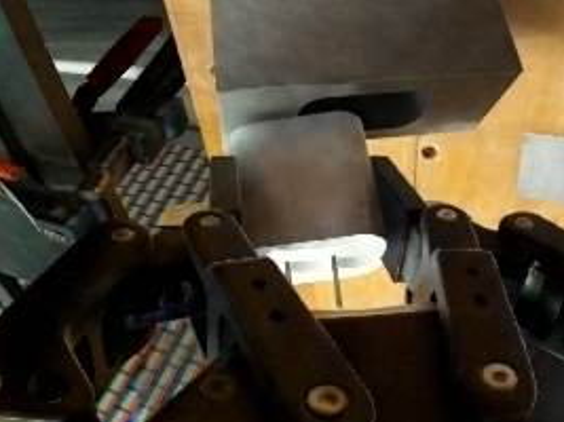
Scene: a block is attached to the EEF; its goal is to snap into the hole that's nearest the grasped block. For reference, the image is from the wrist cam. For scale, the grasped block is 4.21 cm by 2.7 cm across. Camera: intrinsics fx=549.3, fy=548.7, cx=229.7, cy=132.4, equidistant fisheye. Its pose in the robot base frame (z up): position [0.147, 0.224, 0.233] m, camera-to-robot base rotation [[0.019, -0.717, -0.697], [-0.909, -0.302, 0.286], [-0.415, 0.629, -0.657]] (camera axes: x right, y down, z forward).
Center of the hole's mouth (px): (363, 114)
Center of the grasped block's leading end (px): (296, 143)
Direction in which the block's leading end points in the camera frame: [-0.03, -0.78, 0.62]
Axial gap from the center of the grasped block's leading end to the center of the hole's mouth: 7.3 mm
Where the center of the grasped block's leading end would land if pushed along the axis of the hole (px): (294, 122)

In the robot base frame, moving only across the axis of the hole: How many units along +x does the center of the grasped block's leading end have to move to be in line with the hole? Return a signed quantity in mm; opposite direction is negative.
4.1

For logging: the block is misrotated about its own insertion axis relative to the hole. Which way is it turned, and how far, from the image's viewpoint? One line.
counterclockwise 8.7 degrees

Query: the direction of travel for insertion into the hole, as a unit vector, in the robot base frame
[0.37, 0.46, -0.81]

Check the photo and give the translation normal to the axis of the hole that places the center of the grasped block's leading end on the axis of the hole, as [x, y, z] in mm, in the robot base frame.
[4.1, -20.0, -9.4]

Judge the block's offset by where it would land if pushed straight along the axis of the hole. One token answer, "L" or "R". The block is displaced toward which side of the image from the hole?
L

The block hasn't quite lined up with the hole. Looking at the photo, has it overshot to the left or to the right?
It has overshot to the left.

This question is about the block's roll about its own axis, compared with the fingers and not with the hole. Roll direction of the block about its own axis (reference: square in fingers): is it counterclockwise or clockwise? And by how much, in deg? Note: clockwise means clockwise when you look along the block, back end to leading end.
Counterclockwise, 13.6°

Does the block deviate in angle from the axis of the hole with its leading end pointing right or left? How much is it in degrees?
Left, 0.9°

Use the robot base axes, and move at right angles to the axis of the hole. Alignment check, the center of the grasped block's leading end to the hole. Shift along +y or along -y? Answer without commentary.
-y

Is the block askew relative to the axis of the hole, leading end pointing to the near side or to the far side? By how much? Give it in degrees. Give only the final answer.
Far side, 15.2°

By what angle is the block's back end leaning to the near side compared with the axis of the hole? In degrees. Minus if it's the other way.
15.2

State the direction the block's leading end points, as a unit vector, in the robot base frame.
[0.12, 0.44, -0.89]
